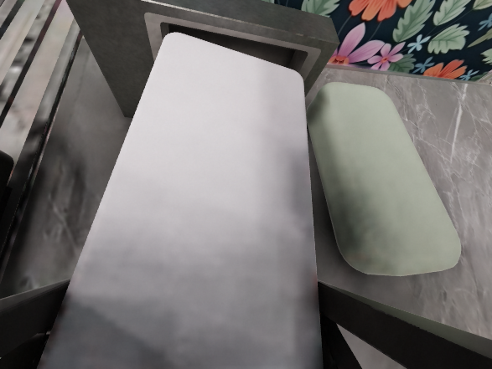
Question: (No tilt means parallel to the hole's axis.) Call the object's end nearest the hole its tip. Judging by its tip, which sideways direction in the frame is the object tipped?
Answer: Right
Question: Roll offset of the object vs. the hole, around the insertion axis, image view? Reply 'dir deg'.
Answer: cw 4
